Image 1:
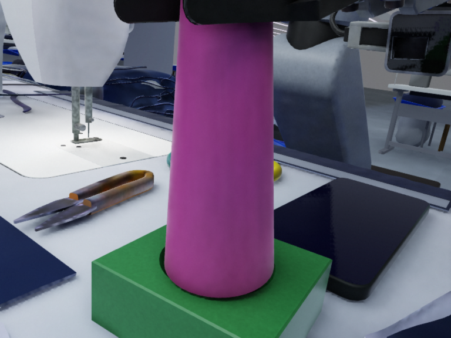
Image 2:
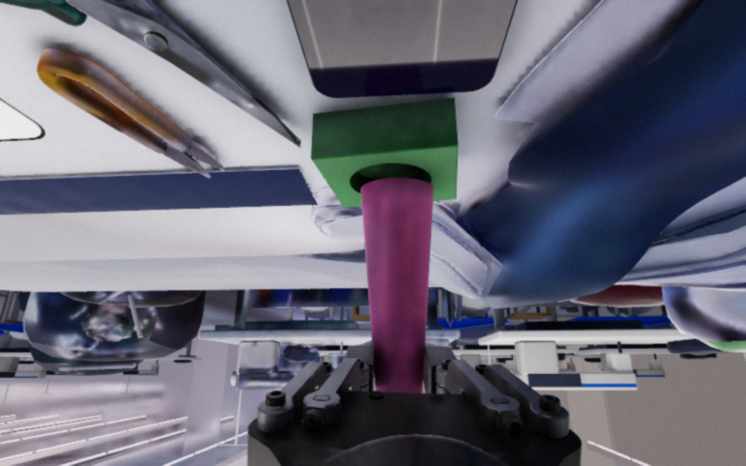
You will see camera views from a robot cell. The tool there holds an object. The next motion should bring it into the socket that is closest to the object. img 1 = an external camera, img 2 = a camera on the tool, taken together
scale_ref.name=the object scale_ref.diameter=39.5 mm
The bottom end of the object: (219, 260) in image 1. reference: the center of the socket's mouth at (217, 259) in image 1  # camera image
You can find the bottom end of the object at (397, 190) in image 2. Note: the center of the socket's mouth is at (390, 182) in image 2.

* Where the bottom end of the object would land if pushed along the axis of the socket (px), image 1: (218, 267)
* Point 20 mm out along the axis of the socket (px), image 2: (391, 217)

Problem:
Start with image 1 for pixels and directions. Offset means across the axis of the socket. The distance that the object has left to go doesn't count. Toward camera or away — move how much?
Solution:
5.1 mm away from the camera.

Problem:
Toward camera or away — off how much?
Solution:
5.1 mm toward the camera.
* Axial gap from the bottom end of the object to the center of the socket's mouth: 0.0028 m
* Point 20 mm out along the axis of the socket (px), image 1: (223, 211)

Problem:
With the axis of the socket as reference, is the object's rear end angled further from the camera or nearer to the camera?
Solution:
Nearer

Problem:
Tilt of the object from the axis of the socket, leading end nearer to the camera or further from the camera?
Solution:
Further
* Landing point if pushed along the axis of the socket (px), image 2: (396, 185)
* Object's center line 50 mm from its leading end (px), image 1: (223, 126)
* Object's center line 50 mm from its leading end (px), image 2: (397, 282)

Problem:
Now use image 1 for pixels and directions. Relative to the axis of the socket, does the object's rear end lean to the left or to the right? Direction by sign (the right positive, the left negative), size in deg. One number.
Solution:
-4

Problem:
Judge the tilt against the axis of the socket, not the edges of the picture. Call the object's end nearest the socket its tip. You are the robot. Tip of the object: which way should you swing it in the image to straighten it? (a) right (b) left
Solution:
b

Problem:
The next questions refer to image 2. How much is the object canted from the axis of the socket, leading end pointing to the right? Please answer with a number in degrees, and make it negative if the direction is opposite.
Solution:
1

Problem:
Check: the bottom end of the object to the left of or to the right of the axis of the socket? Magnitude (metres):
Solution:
Right, 0.0035 m

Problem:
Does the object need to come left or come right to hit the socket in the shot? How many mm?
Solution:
Left, 3.5 mm
